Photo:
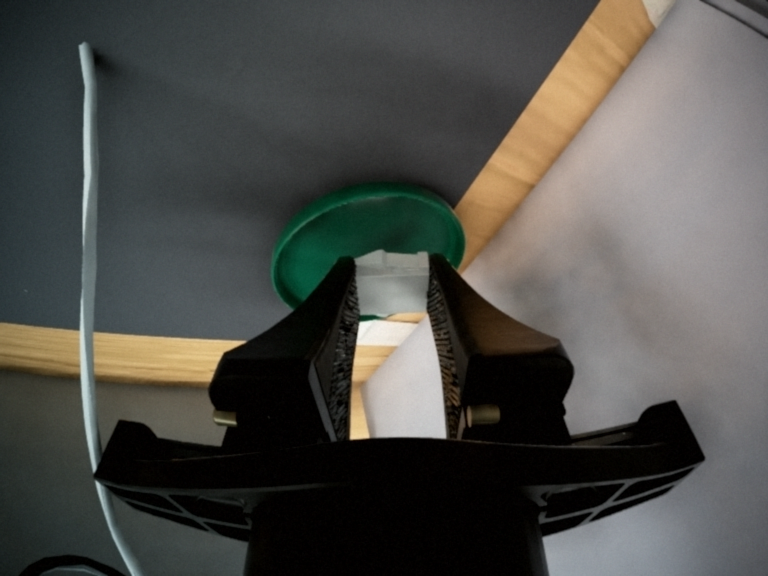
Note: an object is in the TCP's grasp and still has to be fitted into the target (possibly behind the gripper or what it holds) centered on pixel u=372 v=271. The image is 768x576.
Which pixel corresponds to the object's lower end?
(391, 277)
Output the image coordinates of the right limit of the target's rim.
(463, 246)
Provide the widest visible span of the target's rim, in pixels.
191 px
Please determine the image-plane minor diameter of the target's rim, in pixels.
118 px
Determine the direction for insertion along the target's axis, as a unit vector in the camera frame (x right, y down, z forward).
[-0.22, -0.80, 0.55]
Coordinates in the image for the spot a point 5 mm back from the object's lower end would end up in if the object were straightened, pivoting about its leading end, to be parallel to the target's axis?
(394, 287)
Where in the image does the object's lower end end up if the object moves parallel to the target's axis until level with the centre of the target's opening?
(381, 244)
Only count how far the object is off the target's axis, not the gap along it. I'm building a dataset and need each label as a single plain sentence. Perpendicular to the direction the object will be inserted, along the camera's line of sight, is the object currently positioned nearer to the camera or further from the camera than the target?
It is positioned nearer to the camera.
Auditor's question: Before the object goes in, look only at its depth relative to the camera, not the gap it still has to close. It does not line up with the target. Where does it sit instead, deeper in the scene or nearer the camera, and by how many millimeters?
Nearer the camera, 15.8 mm
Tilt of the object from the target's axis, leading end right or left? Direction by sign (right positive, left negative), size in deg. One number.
11
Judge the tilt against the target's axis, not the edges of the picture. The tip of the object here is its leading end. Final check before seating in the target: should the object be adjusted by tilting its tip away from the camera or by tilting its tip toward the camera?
It should be adjusted by tilting its tip 8° toward the camera.
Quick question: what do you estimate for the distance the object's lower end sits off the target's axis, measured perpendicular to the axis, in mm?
17.1 mm
